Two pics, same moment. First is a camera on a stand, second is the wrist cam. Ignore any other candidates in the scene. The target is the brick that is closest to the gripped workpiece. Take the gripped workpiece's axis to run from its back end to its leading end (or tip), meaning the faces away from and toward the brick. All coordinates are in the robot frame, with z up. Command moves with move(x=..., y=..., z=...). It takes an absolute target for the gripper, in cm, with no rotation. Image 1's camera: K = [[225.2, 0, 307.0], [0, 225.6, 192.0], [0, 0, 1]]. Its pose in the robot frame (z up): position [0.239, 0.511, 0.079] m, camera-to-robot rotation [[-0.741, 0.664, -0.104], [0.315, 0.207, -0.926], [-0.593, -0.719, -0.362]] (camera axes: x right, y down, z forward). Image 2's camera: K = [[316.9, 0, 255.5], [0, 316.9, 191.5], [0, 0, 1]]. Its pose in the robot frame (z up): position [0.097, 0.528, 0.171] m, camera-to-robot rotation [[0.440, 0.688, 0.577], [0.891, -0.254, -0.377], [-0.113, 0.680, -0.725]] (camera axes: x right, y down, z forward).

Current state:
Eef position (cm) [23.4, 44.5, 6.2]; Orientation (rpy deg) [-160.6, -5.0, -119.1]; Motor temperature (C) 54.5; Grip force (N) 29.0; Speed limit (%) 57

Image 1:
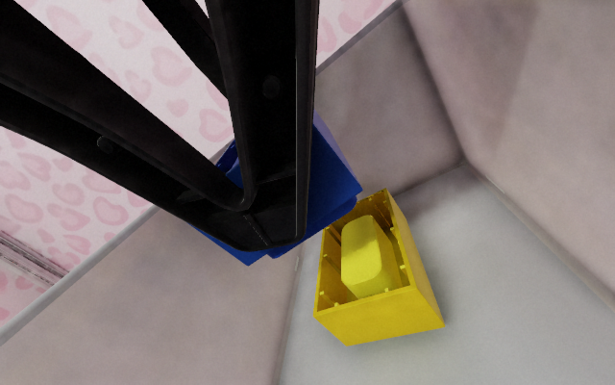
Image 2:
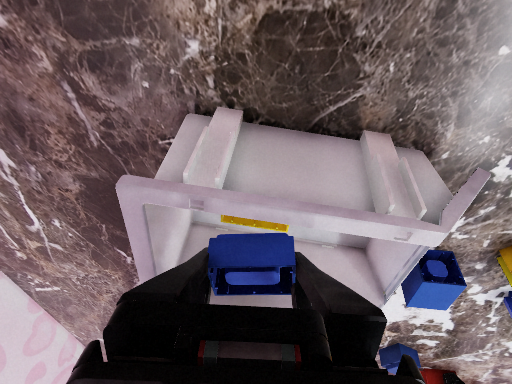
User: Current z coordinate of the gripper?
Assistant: 6.2
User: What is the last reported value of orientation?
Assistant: [-160.6, -5.0, -119.1]
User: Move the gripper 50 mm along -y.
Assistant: move(x=23.4, y=39.5, z=6.2)
